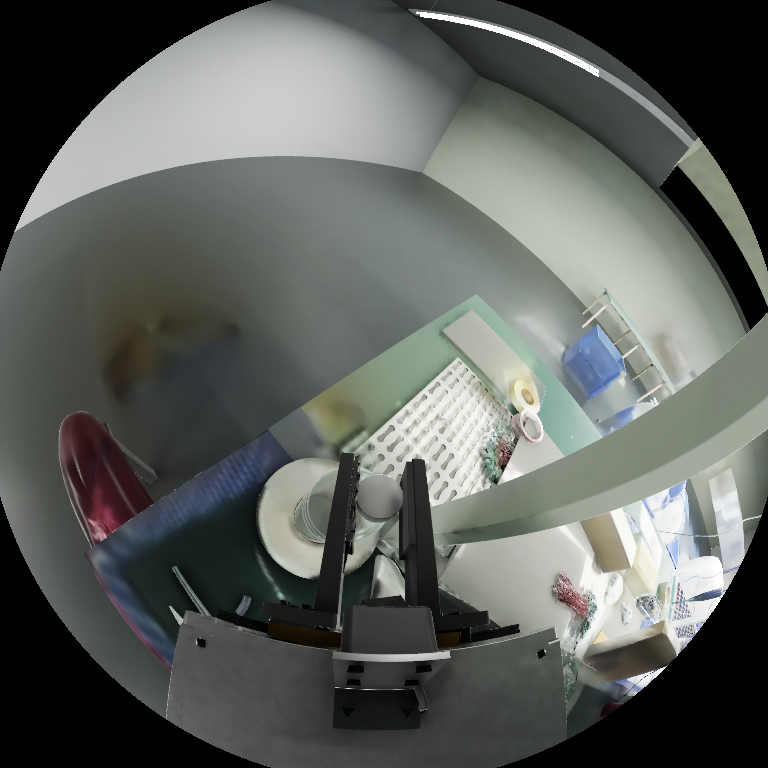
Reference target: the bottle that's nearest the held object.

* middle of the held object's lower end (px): [377, 501]
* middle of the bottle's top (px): [378, 490]
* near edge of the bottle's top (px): [362, 497]
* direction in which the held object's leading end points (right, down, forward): [-0.11, 0.60, 0.79]
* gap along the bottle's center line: 0.0072 m

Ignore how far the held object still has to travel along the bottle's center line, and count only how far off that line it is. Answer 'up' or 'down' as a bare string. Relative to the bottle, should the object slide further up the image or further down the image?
up

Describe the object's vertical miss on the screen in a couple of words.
Too far down

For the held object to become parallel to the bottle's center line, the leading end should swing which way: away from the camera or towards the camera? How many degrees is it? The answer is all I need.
13.0 deg towards

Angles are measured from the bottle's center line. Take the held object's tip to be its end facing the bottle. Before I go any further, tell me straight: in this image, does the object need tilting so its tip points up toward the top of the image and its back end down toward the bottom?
Yes

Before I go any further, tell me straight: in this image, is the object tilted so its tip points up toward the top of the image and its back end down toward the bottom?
No

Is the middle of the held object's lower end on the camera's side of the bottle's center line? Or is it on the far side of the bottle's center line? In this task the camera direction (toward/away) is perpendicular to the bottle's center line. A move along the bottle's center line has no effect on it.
camera's side

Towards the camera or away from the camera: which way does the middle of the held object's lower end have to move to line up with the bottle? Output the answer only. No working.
away
